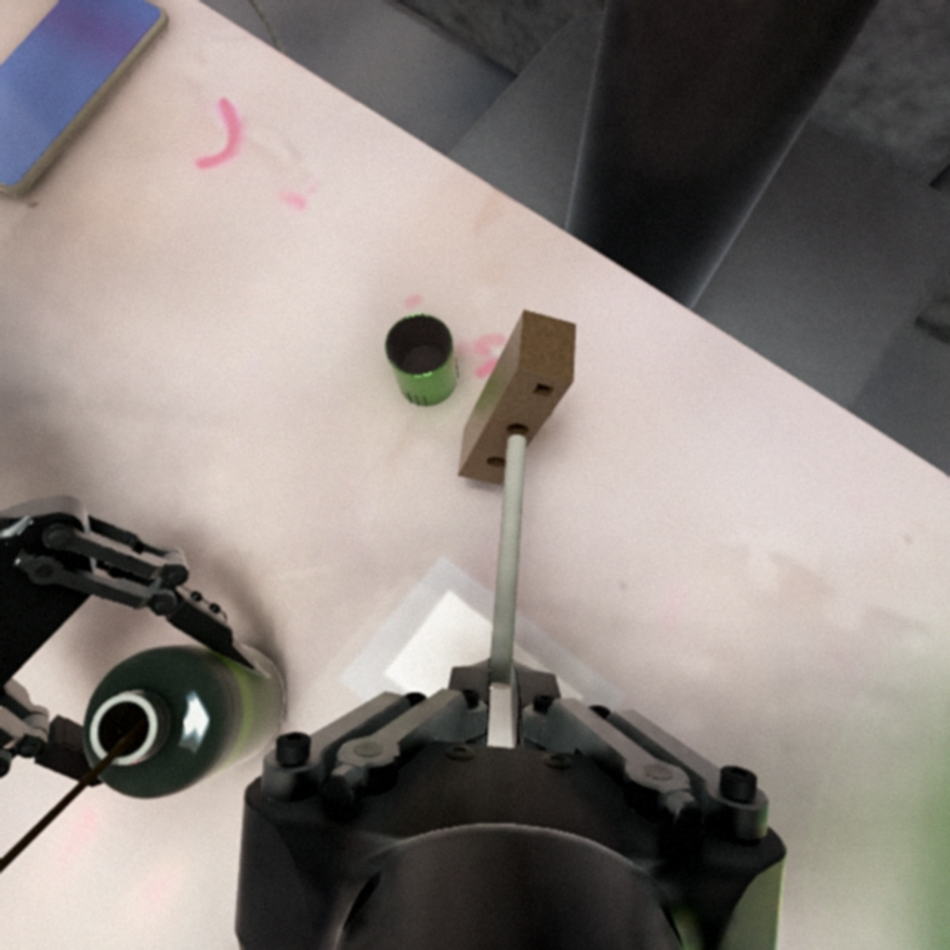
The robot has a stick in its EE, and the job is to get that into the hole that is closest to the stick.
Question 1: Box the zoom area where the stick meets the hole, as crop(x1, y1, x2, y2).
crop(460, 390, 610, 540)
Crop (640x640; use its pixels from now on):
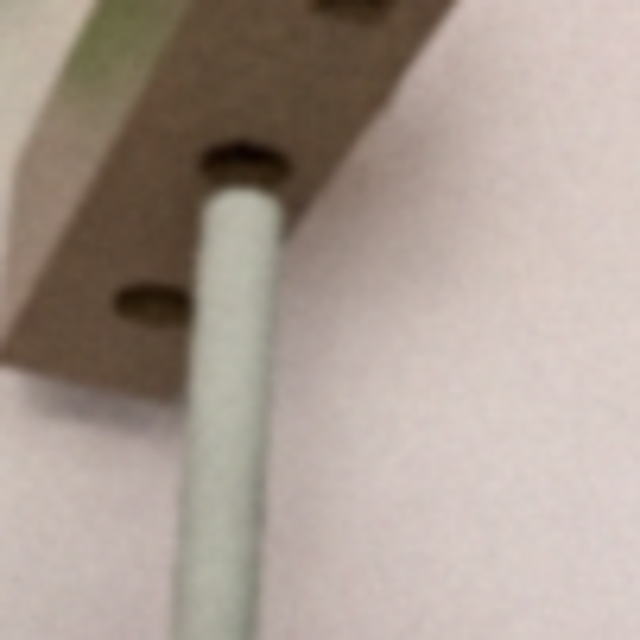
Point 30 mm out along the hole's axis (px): [221, 429]
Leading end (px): [243, 211]
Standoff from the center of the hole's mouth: 6.9 mm
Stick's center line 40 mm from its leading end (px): [217, 560]
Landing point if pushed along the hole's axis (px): [248, 152]
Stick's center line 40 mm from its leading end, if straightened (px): [210, 577]
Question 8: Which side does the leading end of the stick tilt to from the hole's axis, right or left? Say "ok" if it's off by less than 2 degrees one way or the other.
ok
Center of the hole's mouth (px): [245, 167]
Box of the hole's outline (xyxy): [197, 141, 293, 193]
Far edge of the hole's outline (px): [243, 193]
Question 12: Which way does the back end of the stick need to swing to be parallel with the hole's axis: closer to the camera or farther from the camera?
Farther
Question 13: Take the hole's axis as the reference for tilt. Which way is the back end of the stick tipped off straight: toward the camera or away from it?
The back end is tipped toward the camera.
